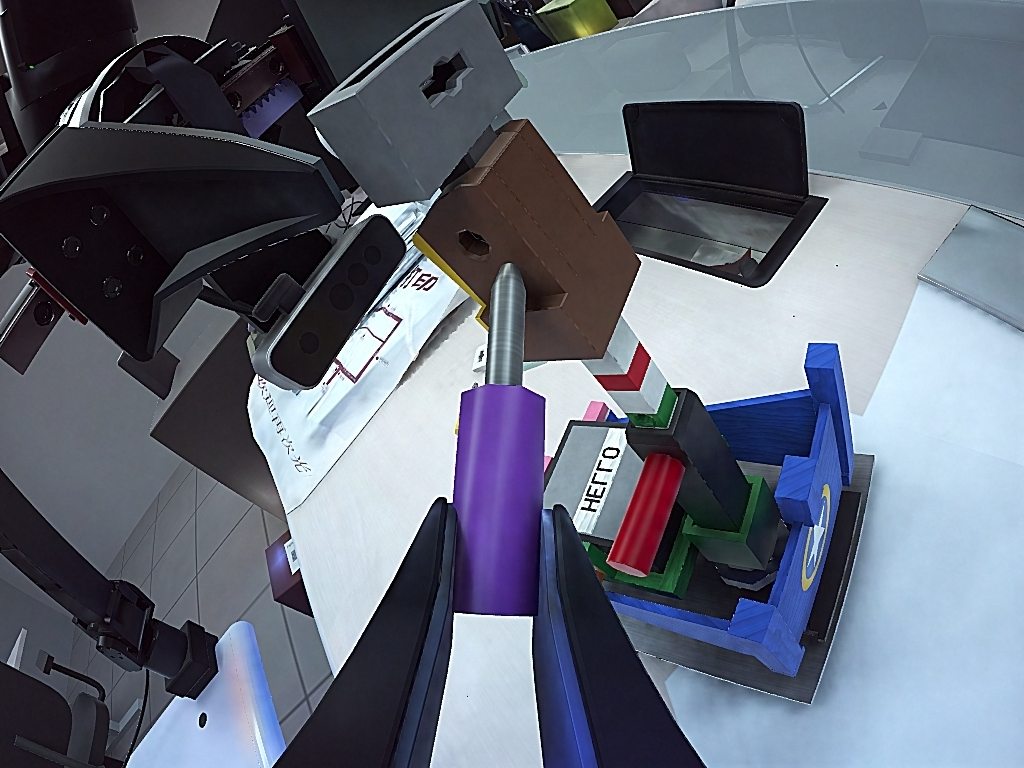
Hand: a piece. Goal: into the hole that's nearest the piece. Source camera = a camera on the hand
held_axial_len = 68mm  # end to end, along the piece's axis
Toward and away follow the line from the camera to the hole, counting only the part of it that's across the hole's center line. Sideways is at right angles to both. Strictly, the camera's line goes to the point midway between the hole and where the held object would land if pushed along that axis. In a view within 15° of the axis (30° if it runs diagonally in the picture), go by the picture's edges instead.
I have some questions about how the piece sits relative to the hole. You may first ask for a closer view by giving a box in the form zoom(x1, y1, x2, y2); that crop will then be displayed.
zoom(400, 200, 600, 400)
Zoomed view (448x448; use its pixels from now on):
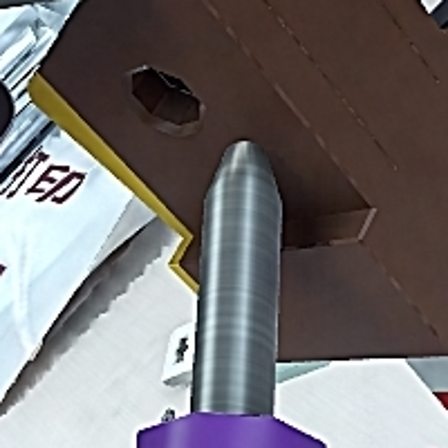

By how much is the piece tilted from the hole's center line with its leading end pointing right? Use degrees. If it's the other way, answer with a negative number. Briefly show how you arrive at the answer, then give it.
Leading end at x=246, y=151
20 mm back along its center line: x=235, y=340
If it were straight, that would be at x=149, y=319
The difference has a component of 83.6 px right
At about 11.7 px/mm, that's 83.6 / 11.7 = 7.1 mm
Its tail end leans asin(7.1 / 20) = 21° that way, so its leading end points left
Final answer: -21

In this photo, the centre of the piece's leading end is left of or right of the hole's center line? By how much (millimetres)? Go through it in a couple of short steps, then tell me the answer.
Leading end at x=246, y=151, hole at x=162, y=101
Gap along the axis ≈ 2.2 mm
Pushed straight in, it lands at x=255, y=134
Its miss has a component of 96.9 px right
Scale that way ≈ 10.47 px/mm
Offset = 96.9 / 10.47 = 9.3 mm
Final answer: 9.3 mm right
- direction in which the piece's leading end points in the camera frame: [0.04, -0.91, 0.41]
